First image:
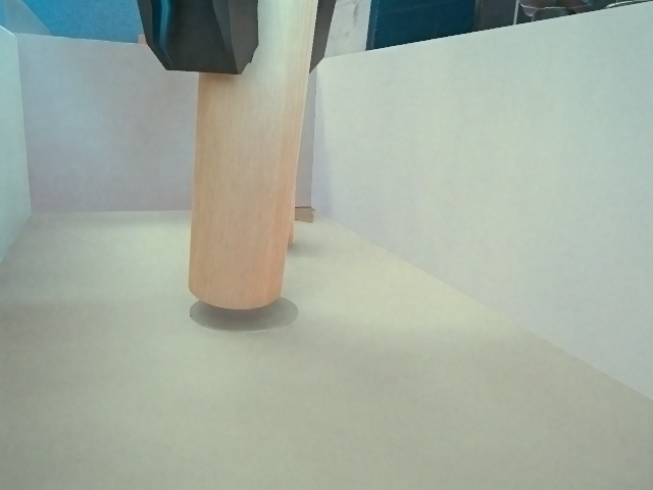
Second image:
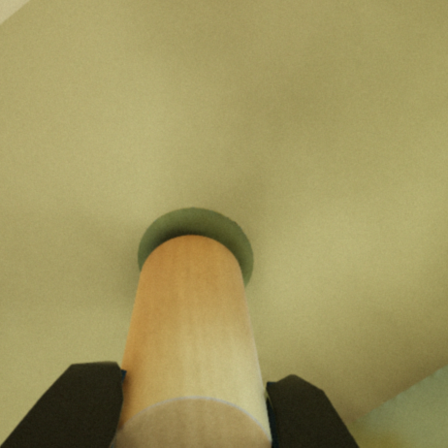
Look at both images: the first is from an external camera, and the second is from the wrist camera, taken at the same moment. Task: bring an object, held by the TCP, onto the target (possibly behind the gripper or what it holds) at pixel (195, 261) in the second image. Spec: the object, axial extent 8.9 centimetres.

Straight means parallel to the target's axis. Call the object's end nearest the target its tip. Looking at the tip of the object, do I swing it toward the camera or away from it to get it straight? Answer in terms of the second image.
Toward

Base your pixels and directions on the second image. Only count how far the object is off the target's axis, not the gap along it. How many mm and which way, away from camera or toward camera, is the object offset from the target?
3.6 mm away from the camera.

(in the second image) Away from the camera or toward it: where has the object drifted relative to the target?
Away from it

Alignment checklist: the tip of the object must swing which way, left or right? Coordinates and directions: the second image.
right
